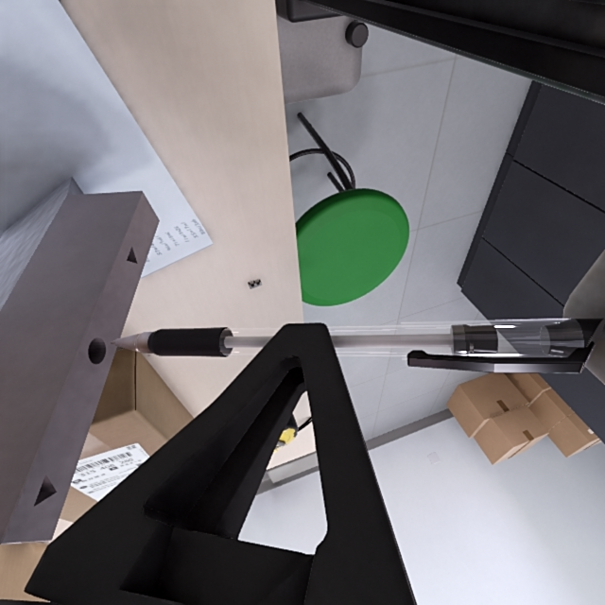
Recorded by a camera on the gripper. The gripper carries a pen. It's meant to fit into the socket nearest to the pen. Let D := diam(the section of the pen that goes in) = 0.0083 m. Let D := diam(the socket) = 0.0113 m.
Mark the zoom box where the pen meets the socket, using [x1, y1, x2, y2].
[20, 280, 190, 450]
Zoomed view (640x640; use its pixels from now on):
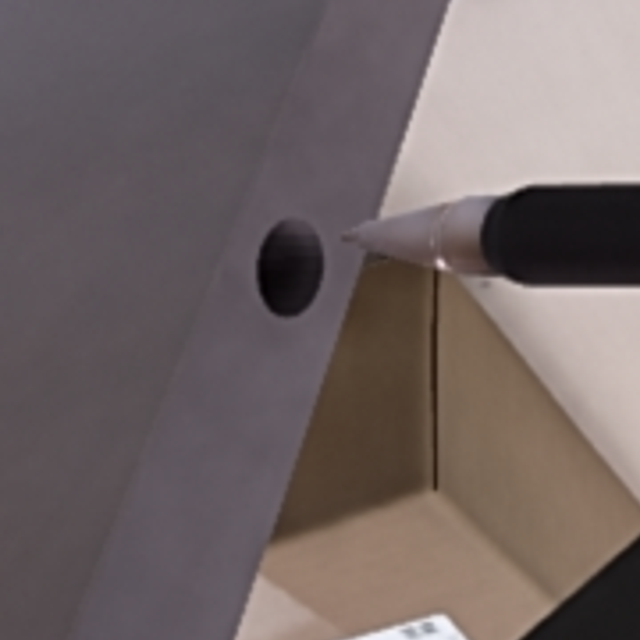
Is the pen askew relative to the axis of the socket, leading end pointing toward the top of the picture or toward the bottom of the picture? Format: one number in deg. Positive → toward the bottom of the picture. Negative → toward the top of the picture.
-1
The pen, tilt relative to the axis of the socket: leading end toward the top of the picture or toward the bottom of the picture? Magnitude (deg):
Up, 1 degree
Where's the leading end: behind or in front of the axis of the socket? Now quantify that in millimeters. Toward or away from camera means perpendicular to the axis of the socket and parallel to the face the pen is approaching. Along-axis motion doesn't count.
In front, 7.1 mm
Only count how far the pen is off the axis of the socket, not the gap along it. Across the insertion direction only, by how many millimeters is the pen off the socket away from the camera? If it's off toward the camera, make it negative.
-7.1 mm
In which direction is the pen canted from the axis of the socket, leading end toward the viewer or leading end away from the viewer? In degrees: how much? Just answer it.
Away, 14 degrees
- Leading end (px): [343, 236]
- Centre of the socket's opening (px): [291, 267]
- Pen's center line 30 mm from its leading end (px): [575, 235]
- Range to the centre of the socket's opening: 17.1 cm
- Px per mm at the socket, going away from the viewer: 6.0
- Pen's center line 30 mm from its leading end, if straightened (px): [614, 229]
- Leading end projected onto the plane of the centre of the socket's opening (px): [248, 239]
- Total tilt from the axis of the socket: 14 degrees
